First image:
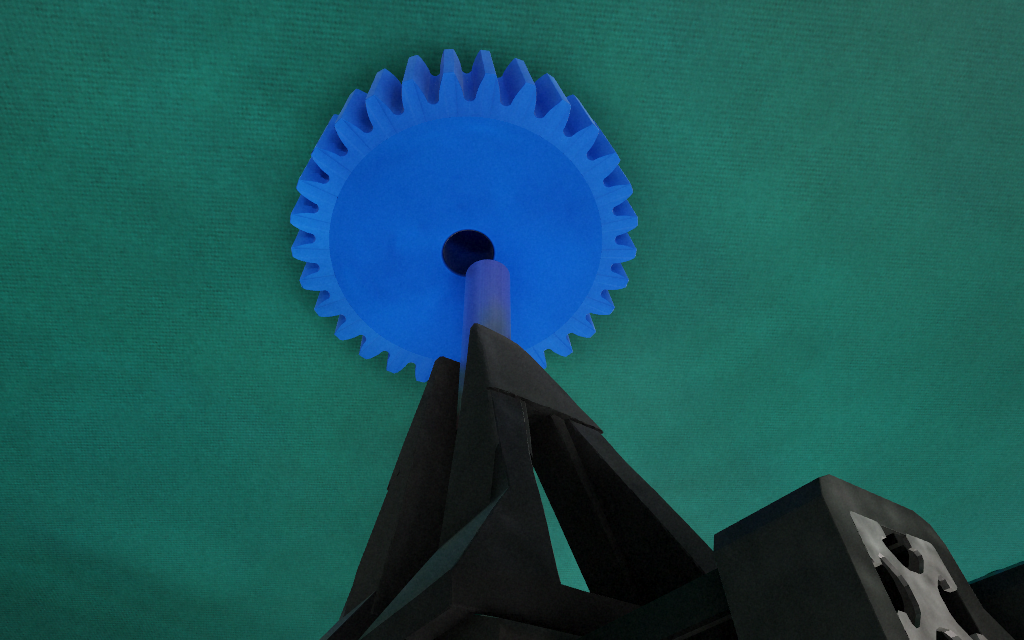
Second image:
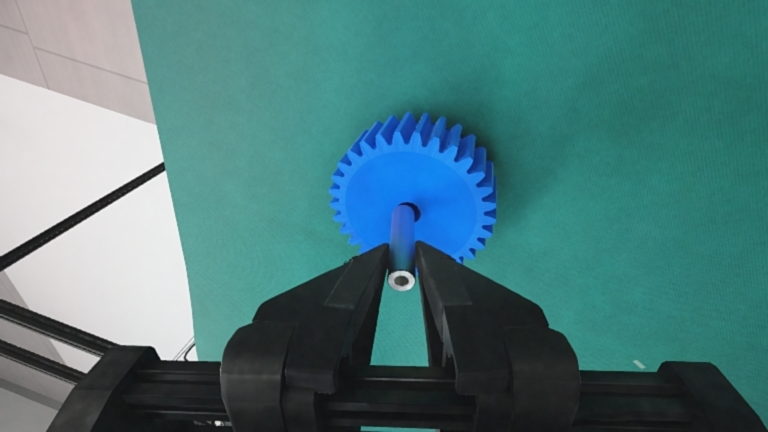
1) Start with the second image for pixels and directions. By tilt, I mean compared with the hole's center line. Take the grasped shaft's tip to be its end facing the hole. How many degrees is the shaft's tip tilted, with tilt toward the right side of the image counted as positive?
-10°

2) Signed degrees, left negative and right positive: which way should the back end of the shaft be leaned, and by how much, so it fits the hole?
-10°

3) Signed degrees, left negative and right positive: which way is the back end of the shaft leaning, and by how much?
+10°

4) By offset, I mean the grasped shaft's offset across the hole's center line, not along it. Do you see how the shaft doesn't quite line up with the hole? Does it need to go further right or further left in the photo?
It needs to go further right.

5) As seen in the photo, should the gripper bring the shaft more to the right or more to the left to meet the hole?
It should bring it more to the right.

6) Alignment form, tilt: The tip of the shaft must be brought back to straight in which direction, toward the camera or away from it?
The tip must be brought back 6° toward the camera.

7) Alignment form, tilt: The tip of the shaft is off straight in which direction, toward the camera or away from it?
The tip is off straight by 6° away from the camera.

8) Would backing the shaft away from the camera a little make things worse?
No
